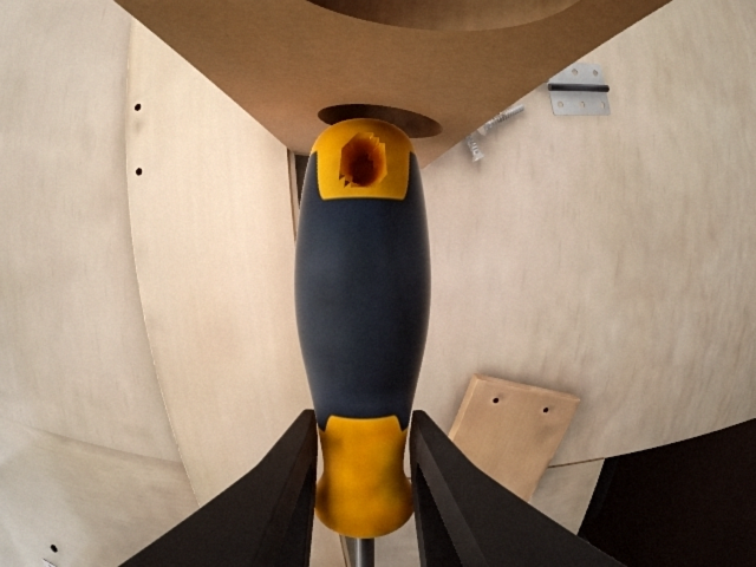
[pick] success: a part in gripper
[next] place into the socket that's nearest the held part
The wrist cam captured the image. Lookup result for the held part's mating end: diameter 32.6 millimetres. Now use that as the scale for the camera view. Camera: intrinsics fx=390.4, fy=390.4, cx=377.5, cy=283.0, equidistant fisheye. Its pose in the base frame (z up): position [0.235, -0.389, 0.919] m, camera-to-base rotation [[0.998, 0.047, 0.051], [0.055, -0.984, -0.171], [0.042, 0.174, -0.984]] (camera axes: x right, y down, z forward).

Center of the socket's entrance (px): (380, 123)
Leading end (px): (363, 125)
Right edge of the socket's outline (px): (443, 132)
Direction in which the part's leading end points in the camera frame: [0.00, -1.00, -0.03]
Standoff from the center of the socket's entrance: 1.0 mm
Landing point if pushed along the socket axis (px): (364, 121)

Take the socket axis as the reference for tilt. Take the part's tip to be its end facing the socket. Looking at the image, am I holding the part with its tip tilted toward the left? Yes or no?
Yes

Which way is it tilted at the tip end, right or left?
left

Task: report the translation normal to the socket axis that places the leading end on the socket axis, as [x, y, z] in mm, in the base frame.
[4.2, -0.3, 0.1]

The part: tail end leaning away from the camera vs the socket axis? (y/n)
No

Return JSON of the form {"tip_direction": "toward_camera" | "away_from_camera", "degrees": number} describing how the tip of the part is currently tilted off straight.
{"tip_direction": "away_from_camera", "degrees": 8}

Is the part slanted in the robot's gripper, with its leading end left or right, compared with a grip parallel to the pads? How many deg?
1° left

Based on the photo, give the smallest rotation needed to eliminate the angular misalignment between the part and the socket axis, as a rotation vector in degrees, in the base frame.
[8, -1, -6]
